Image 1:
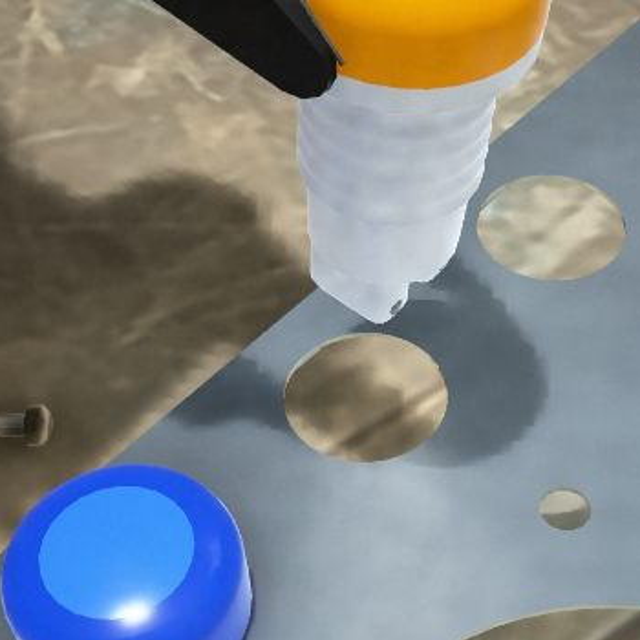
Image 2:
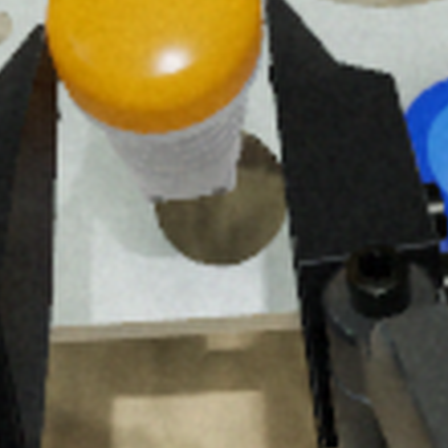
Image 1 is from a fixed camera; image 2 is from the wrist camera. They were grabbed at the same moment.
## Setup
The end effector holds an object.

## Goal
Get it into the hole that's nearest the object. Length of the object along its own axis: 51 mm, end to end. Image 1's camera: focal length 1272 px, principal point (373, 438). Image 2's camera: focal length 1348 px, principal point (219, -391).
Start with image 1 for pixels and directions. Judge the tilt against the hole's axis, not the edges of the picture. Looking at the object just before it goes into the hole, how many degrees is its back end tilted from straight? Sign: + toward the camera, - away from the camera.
+2°

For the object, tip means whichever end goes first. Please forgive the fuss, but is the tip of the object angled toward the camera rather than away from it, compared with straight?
No

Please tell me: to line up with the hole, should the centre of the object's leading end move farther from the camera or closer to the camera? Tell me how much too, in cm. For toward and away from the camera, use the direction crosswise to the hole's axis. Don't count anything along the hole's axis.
closer, 0.4 cm

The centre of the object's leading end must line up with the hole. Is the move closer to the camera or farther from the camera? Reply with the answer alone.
closer

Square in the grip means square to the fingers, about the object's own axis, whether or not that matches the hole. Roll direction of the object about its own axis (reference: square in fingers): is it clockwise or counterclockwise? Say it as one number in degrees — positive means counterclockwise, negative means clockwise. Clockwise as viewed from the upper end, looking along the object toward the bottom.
-2

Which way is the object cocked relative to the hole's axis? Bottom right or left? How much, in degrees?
left, 4°
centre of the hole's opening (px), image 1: (365, 395)
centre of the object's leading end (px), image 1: (378, 277)
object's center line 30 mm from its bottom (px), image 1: (397, 81)
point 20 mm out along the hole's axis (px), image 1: (361, 291)
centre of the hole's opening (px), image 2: (220, 194)
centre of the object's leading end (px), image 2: (187, 163)
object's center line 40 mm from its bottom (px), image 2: (158, 32)
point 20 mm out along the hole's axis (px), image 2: (214, 151)
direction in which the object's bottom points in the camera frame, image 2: [0.08, 0.71, 0.70]
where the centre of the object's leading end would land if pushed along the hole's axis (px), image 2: (194, 202)
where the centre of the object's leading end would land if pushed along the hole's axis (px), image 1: (380, 372)

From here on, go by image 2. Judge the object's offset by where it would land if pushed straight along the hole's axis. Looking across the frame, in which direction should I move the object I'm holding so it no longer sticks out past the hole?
To the right.

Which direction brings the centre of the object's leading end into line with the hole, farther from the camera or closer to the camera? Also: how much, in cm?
0.0 cm
